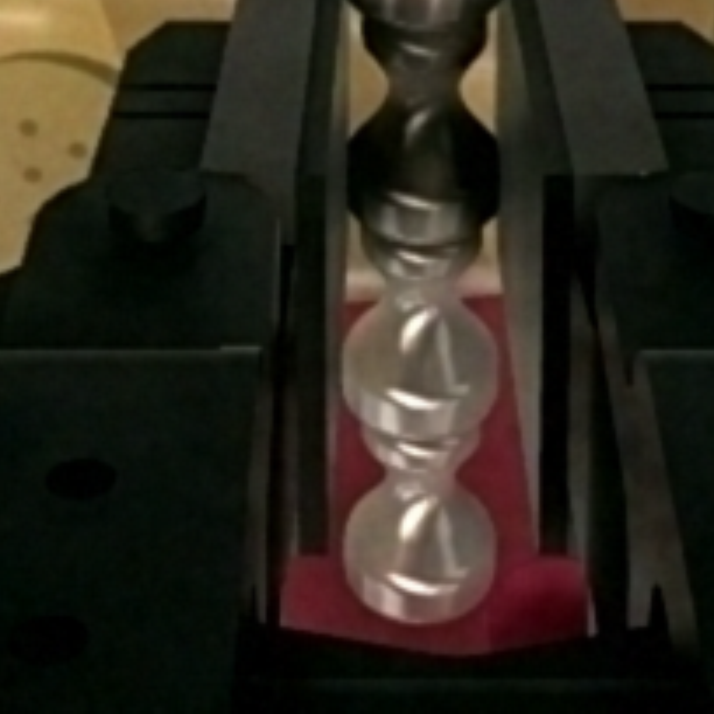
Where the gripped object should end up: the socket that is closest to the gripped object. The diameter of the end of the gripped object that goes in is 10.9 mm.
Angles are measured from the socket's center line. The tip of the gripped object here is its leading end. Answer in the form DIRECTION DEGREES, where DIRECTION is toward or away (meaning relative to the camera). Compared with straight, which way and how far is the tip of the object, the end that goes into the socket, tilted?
toward 3
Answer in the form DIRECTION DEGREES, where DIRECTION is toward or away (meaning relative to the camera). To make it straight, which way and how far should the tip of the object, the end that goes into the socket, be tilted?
away 3
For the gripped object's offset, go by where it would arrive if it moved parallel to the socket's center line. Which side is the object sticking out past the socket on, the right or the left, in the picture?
left
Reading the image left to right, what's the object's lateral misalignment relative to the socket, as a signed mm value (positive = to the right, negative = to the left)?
-10.9 mm
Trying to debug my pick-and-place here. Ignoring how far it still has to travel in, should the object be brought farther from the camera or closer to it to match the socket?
Farther
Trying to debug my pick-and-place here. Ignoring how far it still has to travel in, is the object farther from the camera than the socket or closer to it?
Closer
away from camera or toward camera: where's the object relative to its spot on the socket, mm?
toward camera, 2.2 mm
